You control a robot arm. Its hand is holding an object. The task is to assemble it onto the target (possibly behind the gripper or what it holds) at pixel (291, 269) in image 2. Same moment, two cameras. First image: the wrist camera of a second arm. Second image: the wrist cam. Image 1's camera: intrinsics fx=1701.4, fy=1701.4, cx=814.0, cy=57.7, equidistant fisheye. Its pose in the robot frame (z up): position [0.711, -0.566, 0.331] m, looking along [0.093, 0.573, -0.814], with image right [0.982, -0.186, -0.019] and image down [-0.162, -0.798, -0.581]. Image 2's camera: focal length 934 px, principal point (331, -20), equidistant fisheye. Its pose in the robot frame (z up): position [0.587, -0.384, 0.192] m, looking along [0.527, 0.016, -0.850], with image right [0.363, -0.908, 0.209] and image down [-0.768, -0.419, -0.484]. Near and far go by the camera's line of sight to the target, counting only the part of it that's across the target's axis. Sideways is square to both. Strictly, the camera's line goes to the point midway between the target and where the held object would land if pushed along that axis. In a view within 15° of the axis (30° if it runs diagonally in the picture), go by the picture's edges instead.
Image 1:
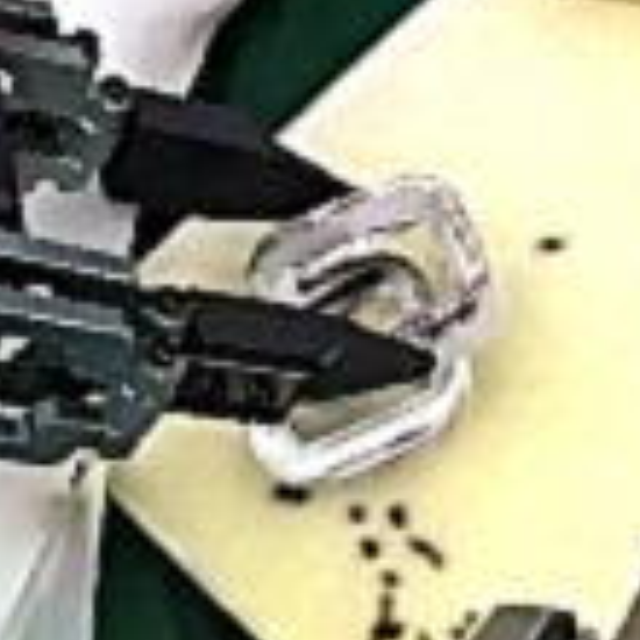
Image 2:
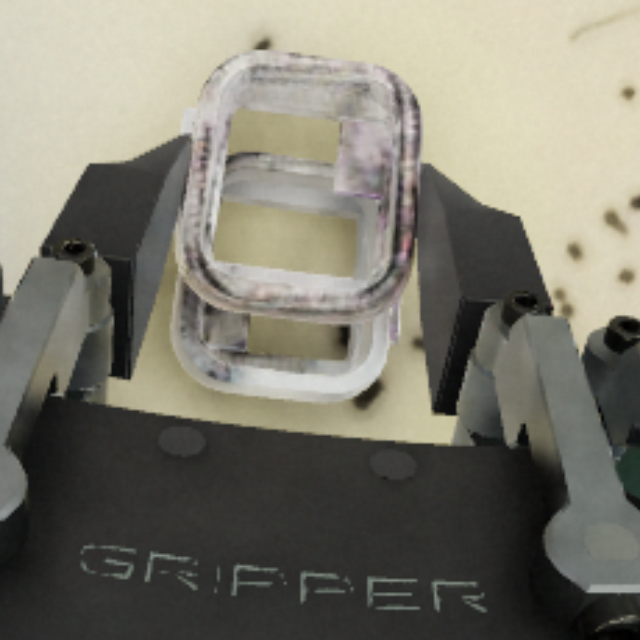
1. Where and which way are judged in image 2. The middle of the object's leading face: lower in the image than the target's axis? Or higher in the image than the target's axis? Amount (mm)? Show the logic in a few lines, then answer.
Leading end at (300, 192), target at (291, 269)
Gap along the axis ≈ 10.0 mm
Pushed straight on, it lands at (291, 206)
Its miss has a component of 63.3 px up in the image
Scale that way ≈ 4.86 px/mm
Offset = 63.3 / 4.86 = 13.0 mm
Answer: Higher, 13.0 mm
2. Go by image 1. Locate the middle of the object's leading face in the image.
(379, 302)
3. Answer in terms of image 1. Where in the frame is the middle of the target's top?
(337, 353)
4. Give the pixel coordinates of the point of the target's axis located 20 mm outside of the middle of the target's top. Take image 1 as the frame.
(311, 310)
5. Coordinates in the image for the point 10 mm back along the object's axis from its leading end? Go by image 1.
(365, 275)
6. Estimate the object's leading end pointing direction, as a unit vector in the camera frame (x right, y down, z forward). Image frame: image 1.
[0.09, 0.66, 0.75]
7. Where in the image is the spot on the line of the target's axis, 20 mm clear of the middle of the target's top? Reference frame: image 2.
(310, 247)
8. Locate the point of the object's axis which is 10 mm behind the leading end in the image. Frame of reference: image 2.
(303, 177)
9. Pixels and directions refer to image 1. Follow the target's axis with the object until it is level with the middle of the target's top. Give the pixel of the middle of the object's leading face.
(390, 324)
